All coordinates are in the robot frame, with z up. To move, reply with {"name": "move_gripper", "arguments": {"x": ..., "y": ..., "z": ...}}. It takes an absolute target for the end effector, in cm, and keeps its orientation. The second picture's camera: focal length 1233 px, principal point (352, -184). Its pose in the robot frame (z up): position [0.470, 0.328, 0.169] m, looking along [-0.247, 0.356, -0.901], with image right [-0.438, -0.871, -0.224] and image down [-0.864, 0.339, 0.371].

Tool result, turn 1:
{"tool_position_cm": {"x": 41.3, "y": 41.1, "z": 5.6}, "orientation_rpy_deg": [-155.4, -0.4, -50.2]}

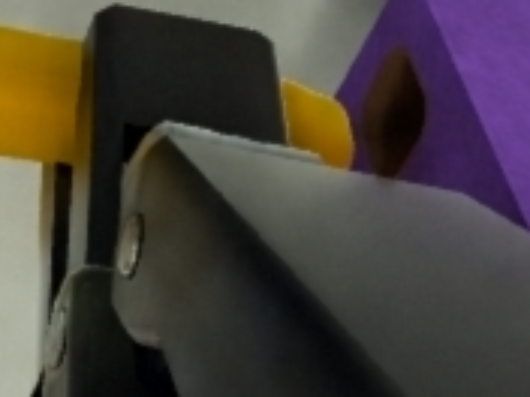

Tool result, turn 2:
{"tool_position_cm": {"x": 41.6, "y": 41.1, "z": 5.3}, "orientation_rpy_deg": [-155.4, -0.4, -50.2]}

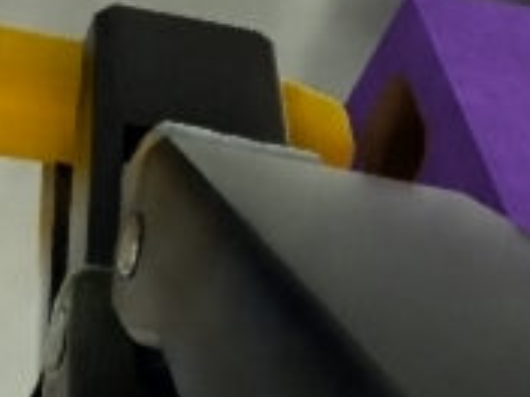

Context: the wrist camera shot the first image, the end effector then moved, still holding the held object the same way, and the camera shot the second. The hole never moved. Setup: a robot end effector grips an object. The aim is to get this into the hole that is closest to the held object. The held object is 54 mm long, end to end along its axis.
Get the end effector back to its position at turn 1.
{"name": "move_gripper", "arguments": {"x": 41.3, "y": 41.1, "z": 5.6}}
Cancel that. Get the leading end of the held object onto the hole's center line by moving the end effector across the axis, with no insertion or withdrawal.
{"name": "move_gripper", "arguments": {"x": 41.6, "y": 41.5, "z": 4.8}}
